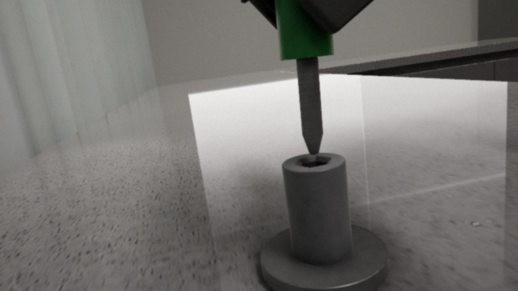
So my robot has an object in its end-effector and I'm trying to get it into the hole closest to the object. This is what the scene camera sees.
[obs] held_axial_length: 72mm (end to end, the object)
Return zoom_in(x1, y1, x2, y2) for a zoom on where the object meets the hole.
zoom_in(260, 70, 390, 200)
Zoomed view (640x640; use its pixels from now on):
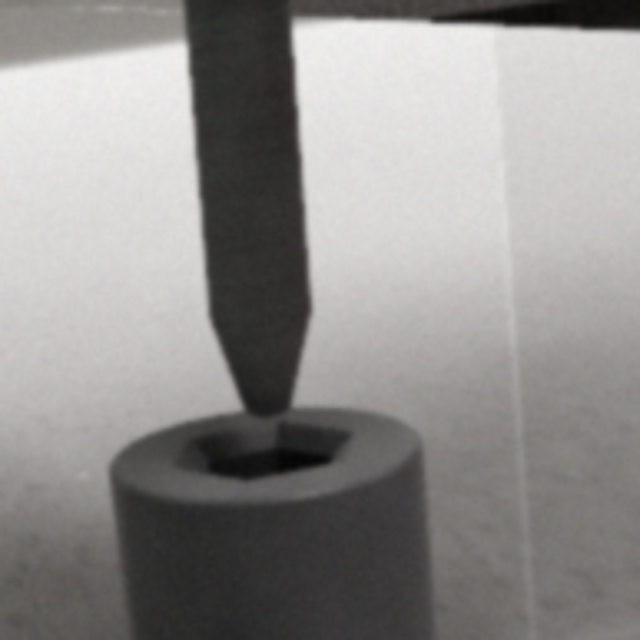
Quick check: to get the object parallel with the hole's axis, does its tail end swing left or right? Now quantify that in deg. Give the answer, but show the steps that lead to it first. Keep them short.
Leading end at (267, 412)
20 mm back along its center line: (246, 123)
If it were straight, that would be at (238, 124)
The difference has a component of 7.2 px right
At about 15.14 px/mm, that's 7.2 / 15.14 = 0.5 mm
Its tail end leans asin(0.5 / 20) = 1° that way, so its leading end points left
Answer: 1 degree left
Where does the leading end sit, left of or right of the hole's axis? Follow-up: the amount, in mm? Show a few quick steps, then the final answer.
Leading end at (267, 412), hole at (262, 449)
Gap along the axis ≈ 3.2 mm
Pushed straight in, it lands at (272, 455)
Its miss has a component of 8.7 px right
Scale that way ≈ 14.41 px/mm
Offset = 8.7 / 14.41 = 0.6 mm
Answer: 0.6 mm right
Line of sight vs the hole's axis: 73 degrees
